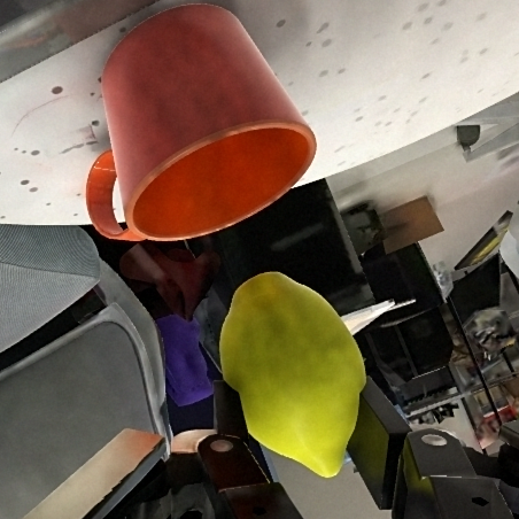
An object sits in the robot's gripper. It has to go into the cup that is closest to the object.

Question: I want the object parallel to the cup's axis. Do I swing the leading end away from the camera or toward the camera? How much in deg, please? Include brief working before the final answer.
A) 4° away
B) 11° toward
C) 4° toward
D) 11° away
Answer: If it were straight, the object would be seen about 75° from end-on
It's seen about 79° from end-on
Its back end leans 79 - 75 = 4° away from the camera, so its leading end points toward the camera
Final answer: A
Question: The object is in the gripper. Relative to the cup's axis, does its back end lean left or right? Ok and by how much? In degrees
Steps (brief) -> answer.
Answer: Leading end at (256, 276)
50 mm back along its center line: (317, 439)
If it were straight, that would be at (320, 439)
The difference has a component of 2.9 px left
At about 3.59 px/mm, that's 2.9 / 3.59 = 0.8 mm
Its back end leans asin(0.8 / 50) = 1° that way, so its leading end points right
Final answer: left, 1°
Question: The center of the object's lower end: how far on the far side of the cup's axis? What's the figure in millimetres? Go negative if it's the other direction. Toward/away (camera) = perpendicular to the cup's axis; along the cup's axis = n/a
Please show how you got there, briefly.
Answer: Leading end at (256, 276), cup at (221, 190)
Gap along the axis ≈ 26.3 mm
Pushed straight in, it lands at (224, 195)
Its miss has a component of 5.6 px away from the camera
Scale that way ≈ 1.43 px/mm
Offset = 5.6 / 1.43 = 3.9 mm
Final answer: 3.9
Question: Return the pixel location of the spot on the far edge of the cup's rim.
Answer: (234, 222)
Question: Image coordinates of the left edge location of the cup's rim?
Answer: (137, 229)
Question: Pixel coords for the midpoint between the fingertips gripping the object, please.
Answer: (290, 402)
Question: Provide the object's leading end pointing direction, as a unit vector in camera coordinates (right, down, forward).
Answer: [-0.34, -0.94, 0.04]
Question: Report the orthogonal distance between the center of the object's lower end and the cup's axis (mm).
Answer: 3.9 mm
